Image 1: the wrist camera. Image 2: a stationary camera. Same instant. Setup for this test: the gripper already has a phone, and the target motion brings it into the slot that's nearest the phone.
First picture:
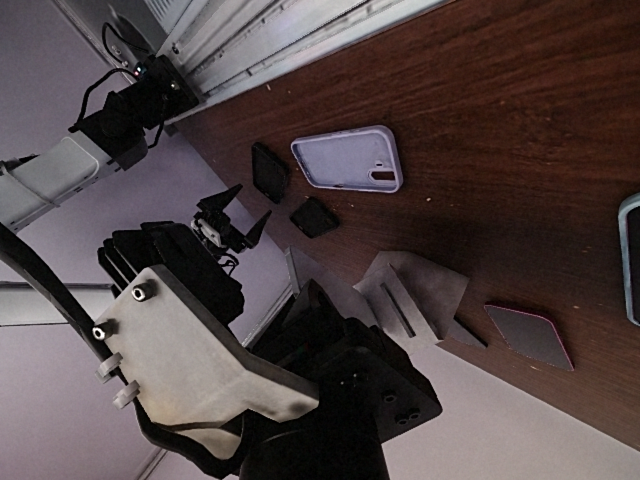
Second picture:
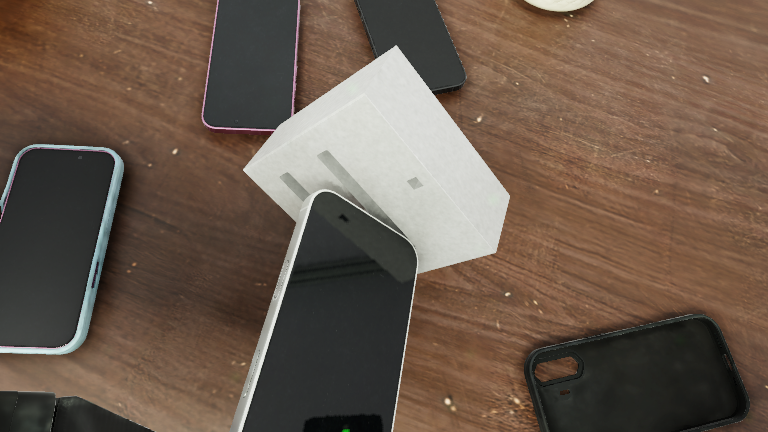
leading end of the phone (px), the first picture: (371, 317)
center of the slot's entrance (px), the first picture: (374, 320)
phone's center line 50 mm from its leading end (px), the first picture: (350, 304)
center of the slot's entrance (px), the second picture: (368, 203)
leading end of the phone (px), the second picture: (368, 217)
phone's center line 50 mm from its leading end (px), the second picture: (347, 307)
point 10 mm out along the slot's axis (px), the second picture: (361, 216)
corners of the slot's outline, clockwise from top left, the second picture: (316, 155), (327, 149), (416, 246), (404, 250)
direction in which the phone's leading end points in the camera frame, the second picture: [0.17, -0.82, 0.55]
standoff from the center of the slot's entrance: 7.1 mm
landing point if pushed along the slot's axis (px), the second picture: (373, 208)
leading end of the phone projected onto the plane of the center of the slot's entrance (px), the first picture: (373, 317)
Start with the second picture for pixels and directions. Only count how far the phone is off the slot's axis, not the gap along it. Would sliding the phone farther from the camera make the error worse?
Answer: Yes
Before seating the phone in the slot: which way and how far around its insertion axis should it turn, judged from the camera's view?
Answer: clockwise 4°
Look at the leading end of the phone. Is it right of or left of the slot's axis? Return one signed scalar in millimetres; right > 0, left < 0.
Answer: 3.5
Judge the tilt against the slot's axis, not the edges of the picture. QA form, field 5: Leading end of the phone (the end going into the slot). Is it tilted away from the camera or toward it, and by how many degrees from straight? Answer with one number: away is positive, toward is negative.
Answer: -7°
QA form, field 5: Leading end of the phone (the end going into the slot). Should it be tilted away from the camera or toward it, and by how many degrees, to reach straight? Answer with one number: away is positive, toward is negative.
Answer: 7°
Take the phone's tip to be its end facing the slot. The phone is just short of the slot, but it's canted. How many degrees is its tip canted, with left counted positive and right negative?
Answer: +12°
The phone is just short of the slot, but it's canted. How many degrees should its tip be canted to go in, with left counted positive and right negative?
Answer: -12°
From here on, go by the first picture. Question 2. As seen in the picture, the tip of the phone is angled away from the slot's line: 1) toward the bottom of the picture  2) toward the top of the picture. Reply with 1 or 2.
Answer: 1
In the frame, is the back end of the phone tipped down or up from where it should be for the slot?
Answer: up
